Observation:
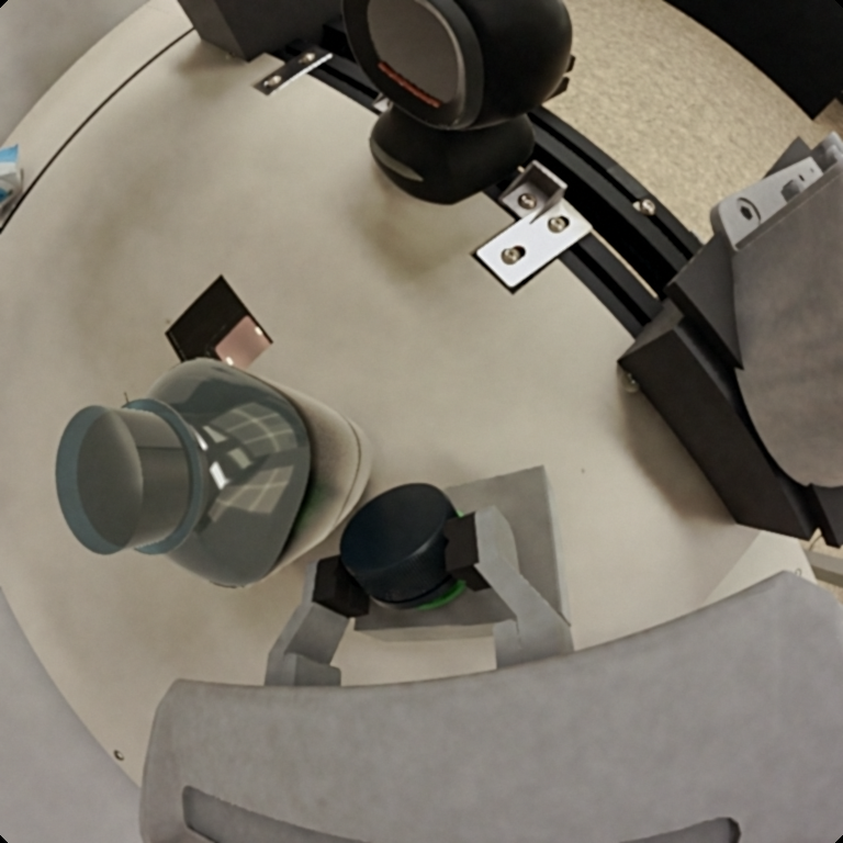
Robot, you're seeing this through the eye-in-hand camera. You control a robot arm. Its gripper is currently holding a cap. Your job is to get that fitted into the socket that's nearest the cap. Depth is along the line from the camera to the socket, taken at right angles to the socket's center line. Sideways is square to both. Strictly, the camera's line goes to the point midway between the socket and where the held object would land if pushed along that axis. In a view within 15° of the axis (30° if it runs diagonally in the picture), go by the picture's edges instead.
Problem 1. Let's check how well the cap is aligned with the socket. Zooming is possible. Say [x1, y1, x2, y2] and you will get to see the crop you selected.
[290, 440, 590, 740]
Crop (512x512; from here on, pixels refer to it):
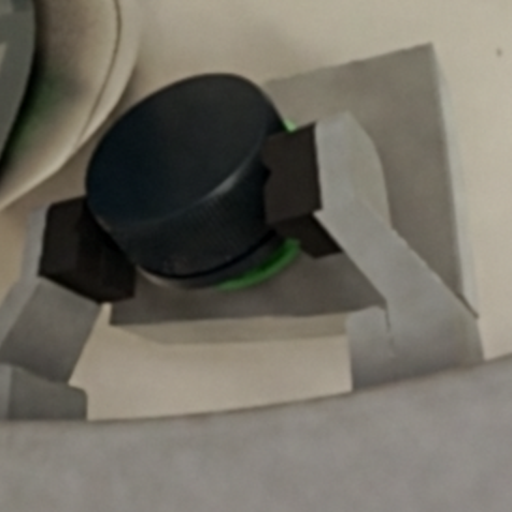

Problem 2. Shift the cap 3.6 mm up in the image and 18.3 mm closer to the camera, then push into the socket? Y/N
No. That move goes the wrong way. Tilt the cap's rear end 12.5 deg down in the image and 14.1 deg closer to the camera, pivoting on its leading end. Shift the cap 3.6 mm up in the image and 18.3 mm farther from the camera. Then push it straight in.

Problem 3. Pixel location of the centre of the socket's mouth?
[233, 197]

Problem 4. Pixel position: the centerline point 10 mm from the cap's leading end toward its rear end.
[194, 173]

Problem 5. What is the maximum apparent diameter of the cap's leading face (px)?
200

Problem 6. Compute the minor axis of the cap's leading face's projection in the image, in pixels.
131

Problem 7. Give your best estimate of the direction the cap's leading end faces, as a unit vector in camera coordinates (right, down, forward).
[0.43, 0.80, 0.41]

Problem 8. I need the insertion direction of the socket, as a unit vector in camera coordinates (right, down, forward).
[0.43, 0.60, 0.67]

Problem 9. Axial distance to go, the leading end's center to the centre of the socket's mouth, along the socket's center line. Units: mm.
30.0 mm

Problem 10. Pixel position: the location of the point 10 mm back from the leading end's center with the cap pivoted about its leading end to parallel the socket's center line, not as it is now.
[193, 187]

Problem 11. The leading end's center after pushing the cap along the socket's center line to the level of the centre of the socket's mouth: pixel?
[275, 249]

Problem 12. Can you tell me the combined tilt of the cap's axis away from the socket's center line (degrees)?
18.8
